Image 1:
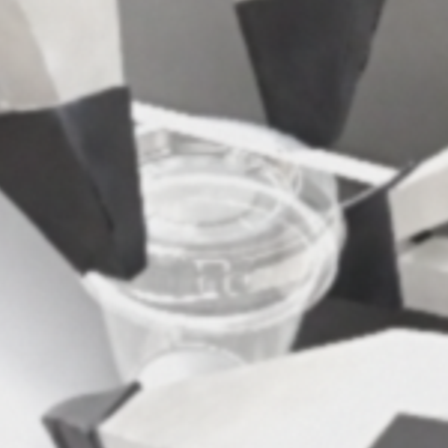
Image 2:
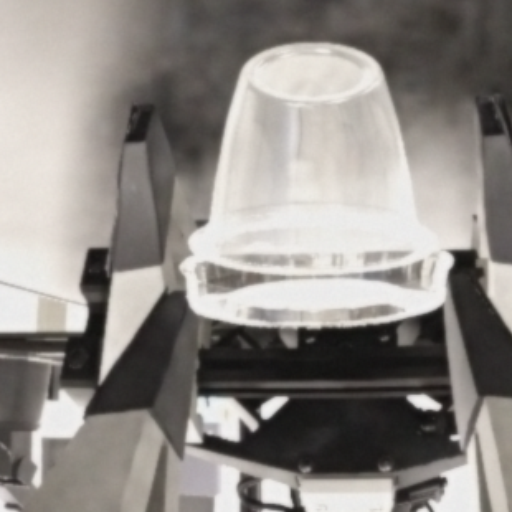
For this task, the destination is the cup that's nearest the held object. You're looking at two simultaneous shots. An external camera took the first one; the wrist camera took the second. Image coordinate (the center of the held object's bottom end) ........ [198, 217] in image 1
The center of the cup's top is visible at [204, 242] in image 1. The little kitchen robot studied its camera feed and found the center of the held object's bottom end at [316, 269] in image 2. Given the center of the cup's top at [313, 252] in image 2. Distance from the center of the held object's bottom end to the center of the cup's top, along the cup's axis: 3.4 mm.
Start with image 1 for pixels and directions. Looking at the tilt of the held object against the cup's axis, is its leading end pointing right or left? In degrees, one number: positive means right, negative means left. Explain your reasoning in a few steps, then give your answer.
Leading end at [198, 217]
10 mm back along its center line: [201, 162]
If it were straight, that would be at [200, 163]
The difference has a component of 0.3 px right
At about 6.39 px/mm, that's 0.3 / 6.39 = 0.0 mm
Its rear end leans asin(0.0 / 10) = 0° that way
Answer: 0
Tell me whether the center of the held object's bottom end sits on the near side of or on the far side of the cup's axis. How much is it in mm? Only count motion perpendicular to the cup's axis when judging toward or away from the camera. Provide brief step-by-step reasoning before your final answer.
Image 1: leading end at [198, 217], cup at [204, 242]
Image 2: leading end at [316, 269], cup at [313, 252]
Let g be the gap along the axis, d the offset away from image 1's camera, and s the offset to the right in image 1
s ≈ -1.3 mm
In image 1 it looks 3.9 mm out along the axis: 0.82 g + 0.57 d = 3.9
In image 2 it looks 2.8 mm out along the axis: 0.98 g - 0.14 d + 0.16 s = 2.8
Solving: g = 3.4 mm, d = 2.0 mm
Answer: far side, 2.0 mm
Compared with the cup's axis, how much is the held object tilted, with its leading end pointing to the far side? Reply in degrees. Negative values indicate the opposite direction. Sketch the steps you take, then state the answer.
If it were straight, the held object would be seen about 57° from end-on
It's seen about 58° from end-on
Its rear end leans 58 - 57 = 1° to the far side, so its leading end points to the near side
Answer: -1
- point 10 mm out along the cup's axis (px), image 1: [207, 189]
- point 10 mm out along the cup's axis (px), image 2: [313, 308]
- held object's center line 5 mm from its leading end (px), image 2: [317, 297]
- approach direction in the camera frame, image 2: [0.00, -0.97, 0.23]
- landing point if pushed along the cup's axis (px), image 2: [316, 250]
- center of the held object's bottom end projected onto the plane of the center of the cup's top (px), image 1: [197, 235]
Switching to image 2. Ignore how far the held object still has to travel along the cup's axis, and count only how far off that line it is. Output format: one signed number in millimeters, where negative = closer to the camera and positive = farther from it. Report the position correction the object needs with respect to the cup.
2.3
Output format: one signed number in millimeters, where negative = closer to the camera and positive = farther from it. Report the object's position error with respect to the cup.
-2.3
